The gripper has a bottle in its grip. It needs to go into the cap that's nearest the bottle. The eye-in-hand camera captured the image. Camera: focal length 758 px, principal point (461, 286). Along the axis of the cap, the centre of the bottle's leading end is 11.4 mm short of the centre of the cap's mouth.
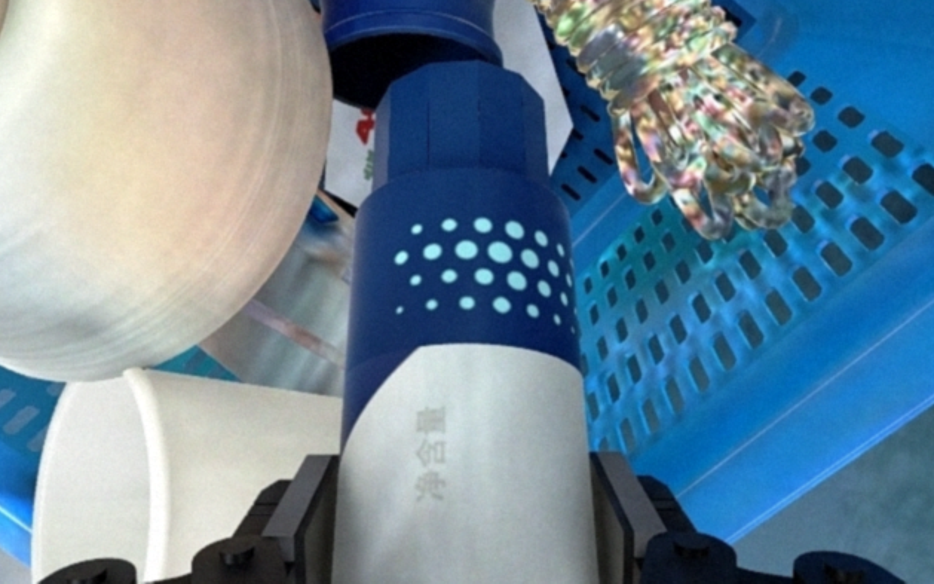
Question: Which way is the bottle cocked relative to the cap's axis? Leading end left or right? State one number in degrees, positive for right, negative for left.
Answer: 1

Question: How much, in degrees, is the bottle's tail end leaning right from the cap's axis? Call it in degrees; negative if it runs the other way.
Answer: -1

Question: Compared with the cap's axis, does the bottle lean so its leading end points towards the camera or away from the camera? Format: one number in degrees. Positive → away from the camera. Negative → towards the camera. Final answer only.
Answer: 15

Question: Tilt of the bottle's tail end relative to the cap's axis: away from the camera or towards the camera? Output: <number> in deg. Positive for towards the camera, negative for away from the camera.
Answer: 15

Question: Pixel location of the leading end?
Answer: (461, 118)

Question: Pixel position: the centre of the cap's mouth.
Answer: (407, 76)

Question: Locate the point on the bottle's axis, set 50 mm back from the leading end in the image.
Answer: (462, 303)

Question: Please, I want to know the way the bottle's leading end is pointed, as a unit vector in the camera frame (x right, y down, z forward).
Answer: [-0.01, -0.90, 0.44]

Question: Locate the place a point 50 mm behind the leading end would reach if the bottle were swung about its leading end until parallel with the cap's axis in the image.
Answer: (464, 320)

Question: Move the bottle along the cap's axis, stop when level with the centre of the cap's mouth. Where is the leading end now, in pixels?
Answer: (460, 75)
